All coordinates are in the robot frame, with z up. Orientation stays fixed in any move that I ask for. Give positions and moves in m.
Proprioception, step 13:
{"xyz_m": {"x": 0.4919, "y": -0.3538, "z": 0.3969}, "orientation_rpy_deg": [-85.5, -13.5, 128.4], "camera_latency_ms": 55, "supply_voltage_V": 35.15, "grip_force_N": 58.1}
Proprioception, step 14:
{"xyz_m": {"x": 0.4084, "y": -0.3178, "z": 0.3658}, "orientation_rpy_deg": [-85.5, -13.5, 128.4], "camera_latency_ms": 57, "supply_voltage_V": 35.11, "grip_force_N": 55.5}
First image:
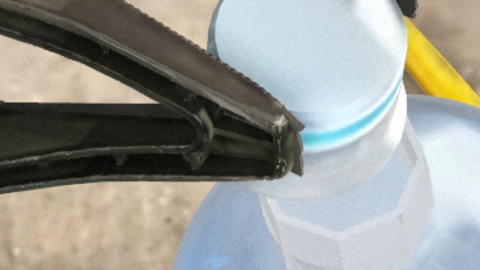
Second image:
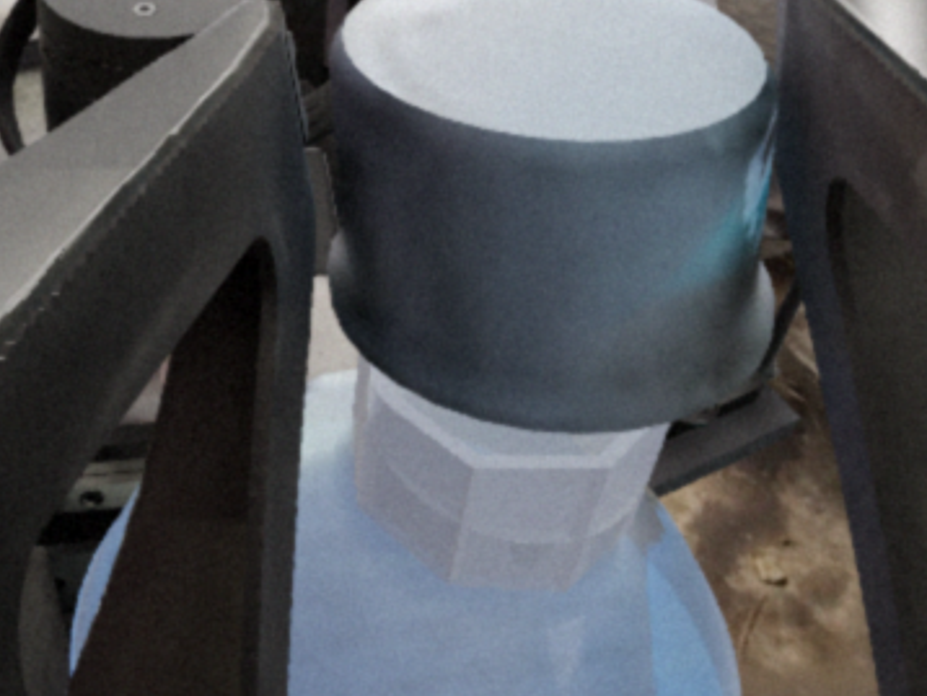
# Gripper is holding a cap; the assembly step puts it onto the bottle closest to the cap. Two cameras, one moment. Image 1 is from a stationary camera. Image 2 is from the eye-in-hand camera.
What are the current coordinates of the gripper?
{"x": 0.4084, "y": -0.3178, "z": 0.3658}
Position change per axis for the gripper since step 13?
{"x": -0.0835, "y": 0.0360, "z": -0.0311}
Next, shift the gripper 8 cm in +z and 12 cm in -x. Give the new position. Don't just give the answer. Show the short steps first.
Now at {"x": 0.4084, "y": -0.3178, "z": 0.3658}
Move by {"x": -0.1200, "y": 0.0000, "z": 0.0800}
x: 0.4084 - 0.1200 = 0.2884
y: -0.3178 + 0.0000 = -0.3178
z: 0.3658 + 0.0800 = 0.4458
Final answer: {"x": 0.2884, "y": -0.3178, "z": 0.4458}
